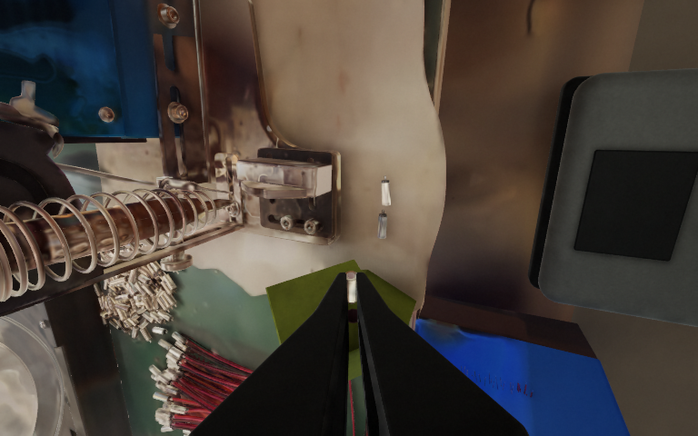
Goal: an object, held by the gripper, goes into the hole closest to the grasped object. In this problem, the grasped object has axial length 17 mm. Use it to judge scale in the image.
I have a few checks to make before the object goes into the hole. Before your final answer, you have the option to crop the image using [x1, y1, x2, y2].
[300, 250, 400, 350]
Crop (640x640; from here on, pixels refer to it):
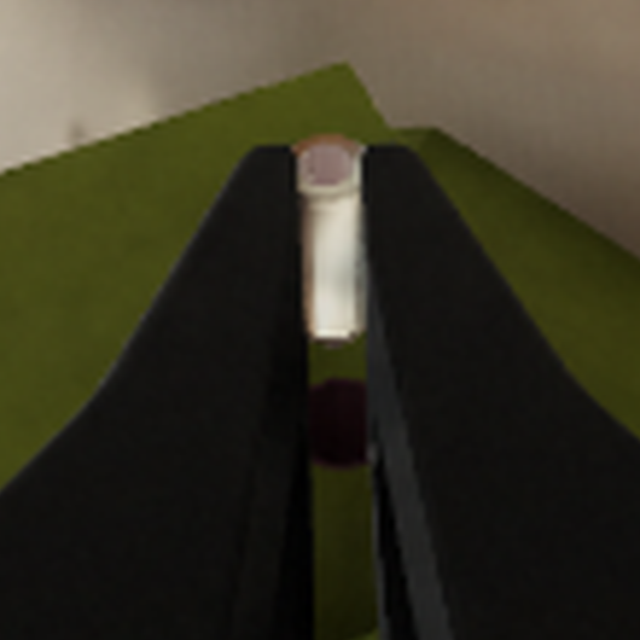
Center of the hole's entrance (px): (341, 422)
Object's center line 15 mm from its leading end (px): (326, 184)
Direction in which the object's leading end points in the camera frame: [0.04, 0.78, 0.63]
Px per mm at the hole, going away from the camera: 13.0
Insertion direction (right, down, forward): [0.03, 0.80, 0.60]
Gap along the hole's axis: 10.8 mm
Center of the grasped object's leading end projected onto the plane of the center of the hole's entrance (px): (338, 447)
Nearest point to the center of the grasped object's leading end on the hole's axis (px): (337, 318)
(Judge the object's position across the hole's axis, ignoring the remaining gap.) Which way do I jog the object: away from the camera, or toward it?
away
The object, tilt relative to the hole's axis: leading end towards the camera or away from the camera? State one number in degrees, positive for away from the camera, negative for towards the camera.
2
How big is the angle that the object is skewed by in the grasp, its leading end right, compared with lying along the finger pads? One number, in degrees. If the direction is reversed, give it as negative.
0
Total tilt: 2°
